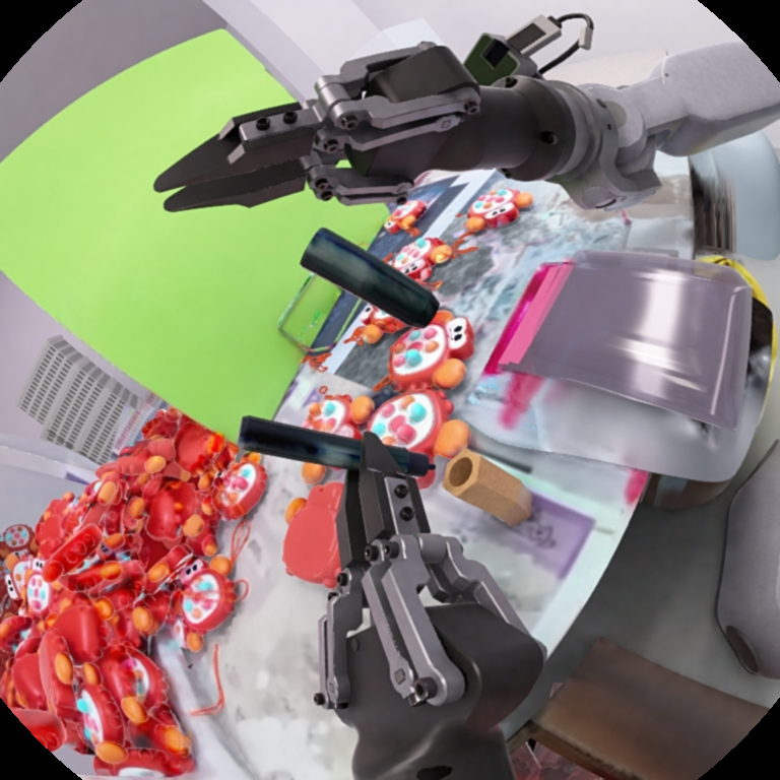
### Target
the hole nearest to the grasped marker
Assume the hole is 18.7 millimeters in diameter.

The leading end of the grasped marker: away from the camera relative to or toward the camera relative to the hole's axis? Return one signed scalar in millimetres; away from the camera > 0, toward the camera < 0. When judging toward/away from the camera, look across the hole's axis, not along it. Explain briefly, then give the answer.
Leading end at (435, 467), hole at (460, 471)
Gap along the axis ≈ 19.2 mm
Pushed straight in, it lands at (459, 480)
Its miss has a component of 3.0 px toward the camera
Scale that way ≈ 1.11 px/mm
Offset = 3.0 / 1.11 = 2.7 mm
Final answer: -2.7
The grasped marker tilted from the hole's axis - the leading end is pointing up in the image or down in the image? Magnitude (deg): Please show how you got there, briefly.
Leading end at (435, 467)
50 mm back along its center line: (349, 453)
If it were straight, that would be at (358, 425)
The difference has a component of 29.1 px down in the image
At about 2.12 px/mm, that's 29.1 / 2.12 = 13.7 mm
Its rear end leans asin(13.7 / 50) = 16° that way, so its leading end points up in the image
Final answer: 16° up
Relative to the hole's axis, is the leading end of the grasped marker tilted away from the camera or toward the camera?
away
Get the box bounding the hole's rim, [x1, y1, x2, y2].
[449, 457, 472, 486]
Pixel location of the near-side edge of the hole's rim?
(470, 476)
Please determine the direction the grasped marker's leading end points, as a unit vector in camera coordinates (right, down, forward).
[0.87, 0.24, 0.44]
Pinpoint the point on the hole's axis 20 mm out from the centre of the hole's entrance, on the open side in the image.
(435, 458)
